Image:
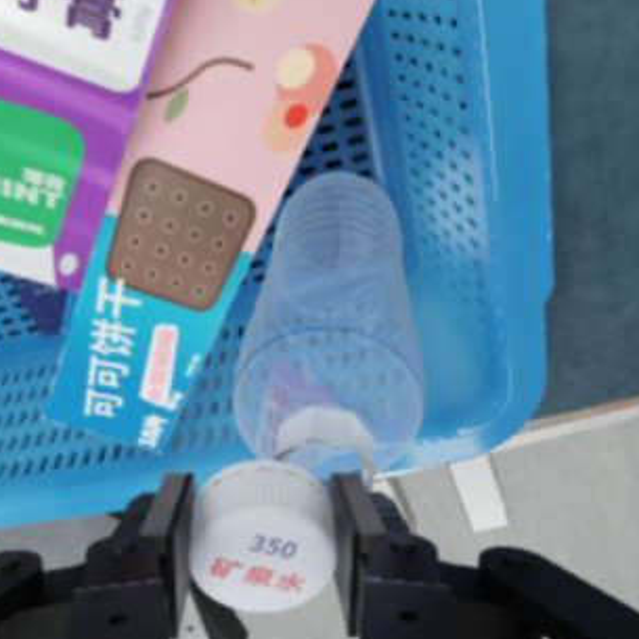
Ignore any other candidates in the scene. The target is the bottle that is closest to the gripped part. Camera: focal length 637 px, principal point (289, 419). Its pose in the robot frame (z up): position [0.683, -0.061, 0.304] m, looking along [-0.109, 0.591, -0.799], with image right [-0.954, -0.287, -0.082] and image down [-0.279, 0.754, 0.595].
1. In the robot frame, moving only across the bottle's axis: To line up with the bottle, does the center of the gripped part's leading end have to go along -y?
yes
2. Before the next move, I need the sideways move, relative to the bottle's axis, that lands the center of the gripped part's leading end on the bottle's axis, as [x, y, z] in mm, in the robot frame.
[-13.2, -3.9, 0.0]
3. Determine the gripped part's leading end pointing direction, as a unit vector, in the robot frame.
[0.11, 0.07, -0.99]
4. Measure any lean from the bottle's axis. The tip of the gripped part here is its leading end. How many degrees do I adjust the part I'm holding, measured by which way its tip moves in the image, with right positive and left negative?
7°
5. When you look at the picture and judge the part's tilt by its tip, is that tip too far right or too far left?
The tip is too far left.
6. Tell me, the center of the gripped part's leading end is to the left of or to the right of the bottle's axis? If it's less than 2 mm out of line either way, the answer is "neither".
left
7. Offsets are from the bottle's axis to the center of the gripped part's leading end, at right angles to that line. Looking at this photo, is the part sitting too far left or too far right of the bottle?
It's sitting too far left.
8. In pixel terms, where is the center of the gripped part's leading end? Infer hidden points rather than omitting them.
(262, 513)
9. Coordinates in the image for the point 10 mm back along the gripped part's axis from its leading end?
(263, 543)
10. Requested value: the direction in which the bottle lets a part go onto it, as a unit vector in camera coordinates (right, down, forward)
[0.08, -0.60, 0.80]
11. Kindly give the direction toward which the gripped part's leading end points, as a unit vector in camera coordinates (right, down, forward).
[-0.04, -0.57, 0.82]
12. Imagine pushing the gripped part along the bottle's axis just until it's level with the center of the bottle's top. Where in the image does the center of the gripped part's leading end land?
(268, 476)
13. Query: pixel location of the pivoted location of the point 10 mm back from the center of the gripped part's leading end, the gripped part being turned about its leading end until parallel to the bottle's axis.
(257, 544)
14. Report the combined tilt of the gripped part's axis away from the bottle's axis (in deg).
7
